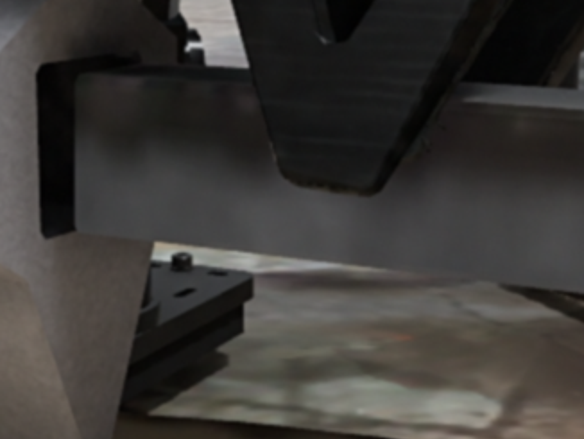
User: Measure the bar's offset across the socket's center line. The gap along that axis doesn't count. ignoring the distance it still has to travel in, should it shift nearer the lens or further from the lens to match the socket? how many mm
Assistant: nearer the lens, 3 mm
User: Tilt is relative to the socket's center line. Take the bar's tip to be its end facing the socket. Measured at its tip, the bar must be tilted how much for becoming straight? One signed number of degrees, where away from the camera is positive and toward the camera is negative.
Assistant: +6°
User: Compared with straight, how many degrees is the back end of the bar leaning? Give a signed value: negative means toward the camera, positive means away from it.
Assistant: +6°
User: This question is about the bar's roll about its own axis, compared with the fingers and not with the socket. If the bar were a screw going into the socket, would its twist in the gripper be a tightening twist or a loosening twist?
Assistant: It would be a loosening twist of 21 degrees.
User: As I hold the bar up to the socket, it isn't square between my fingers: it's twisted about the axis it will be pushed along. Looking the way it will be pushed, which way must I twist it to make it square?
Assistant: Clockwise
